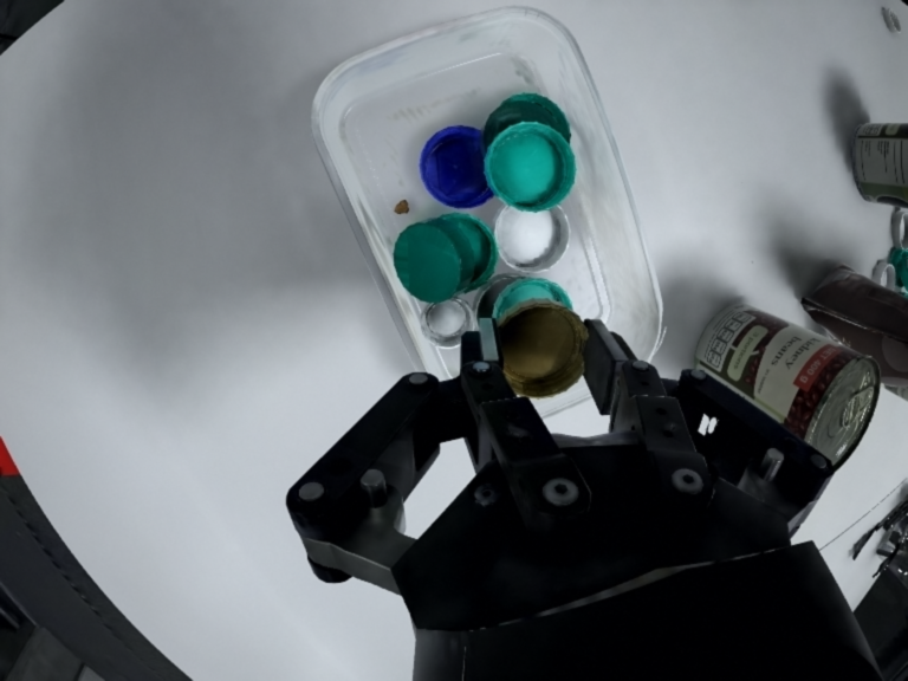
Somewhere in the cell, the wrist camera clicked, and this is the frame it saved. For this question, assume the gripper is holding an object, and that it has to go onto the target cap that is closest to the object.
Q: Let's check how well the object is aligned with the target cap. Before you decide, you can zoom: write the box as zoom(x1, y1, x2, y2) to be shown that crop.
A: zoom(400, 240, 620, 460)
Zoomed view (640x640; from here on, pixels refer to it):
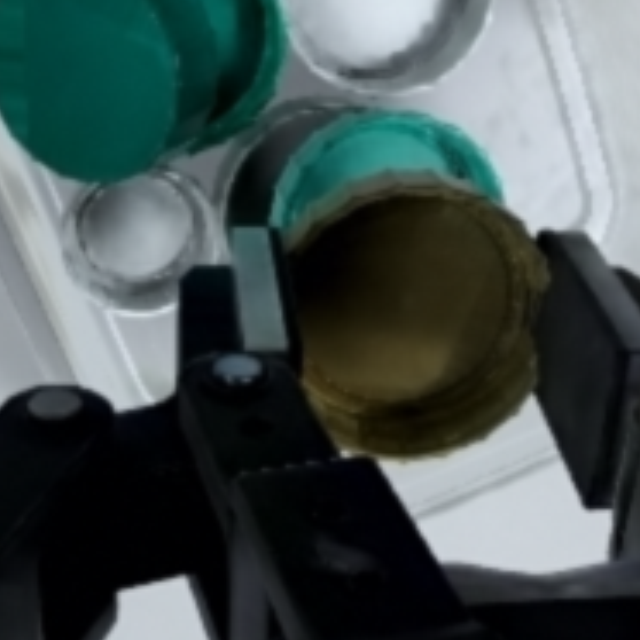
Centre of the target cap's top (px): (397,234)
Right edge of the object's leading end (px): (534,301)
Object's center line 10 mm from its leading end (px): (411,327)
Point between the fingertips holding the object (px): (400,298)
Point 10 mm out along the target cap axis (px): (414,251)
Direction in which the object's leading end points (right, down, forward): [0.03, -0.37, 0.93]
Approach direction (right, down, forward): [-0.10, -0.32, 0.94]
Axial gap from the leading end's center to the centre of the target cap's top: 34 mm
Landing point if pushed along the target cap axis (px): (342,233)
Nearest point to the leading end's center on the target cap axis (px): (463,299)
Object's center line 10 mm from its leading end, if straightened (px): (420,323)
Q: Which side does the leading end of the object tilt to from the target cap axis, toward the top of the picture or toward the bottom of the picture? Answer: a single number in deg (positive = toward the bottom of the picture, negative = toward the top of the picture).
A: -3
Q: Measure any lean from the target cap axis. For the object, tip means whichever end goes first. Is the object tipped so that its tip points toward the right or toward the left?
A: Its tip points toward the right.
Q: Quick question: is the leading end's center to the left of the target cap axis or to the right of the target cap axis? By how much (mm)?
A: 10 mm left
